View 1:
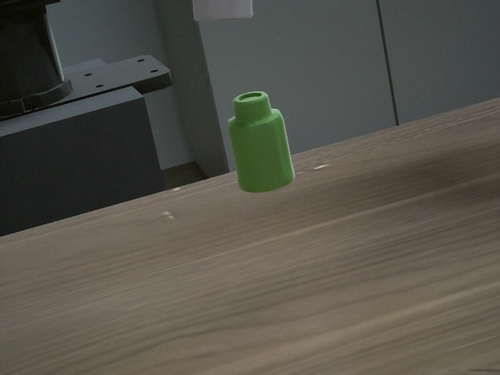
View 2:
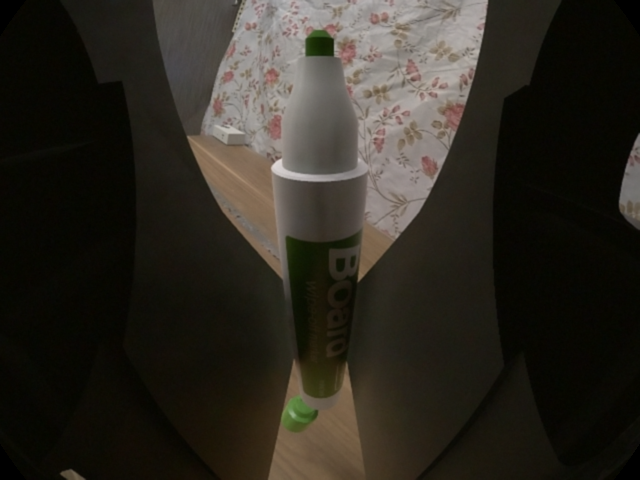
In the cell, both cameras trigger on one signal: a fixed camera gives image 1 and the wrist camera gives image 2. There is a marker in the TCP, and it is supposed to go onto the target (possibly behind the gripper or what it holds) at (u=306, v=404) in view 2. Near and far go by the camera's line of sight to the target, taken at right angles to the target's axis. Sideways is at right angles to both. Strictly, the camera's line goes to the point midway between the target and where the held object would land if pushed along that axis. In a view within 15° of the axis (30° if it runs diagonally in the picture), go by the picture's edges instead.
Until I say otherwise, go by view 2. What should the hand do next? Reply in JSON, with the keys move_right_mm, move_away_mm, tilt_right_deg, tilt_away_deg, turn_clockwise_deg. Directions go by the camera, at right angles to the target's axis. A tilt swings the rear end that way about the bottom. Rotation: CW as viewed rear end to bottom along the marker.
{"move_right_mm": -2.1, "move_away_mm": 2.5, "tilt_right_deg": 13, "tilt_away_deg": 8, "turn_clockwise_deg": 0}
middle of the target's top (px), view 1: (249, 96)
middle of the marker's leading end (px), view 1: (223, 19)
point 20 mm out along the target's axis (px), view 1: (236, 31)
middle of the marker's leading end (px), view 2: (320, 392)
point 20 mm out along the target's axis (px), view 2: (316, 389)
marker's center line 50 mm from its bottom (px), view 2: (320, 319)
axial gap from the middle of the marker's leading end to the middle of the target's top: 24.1 mm
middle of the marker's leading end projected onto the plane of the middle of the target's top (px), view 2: (307, 410)
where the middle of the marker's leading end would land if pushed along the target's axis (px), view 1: (239, 97)
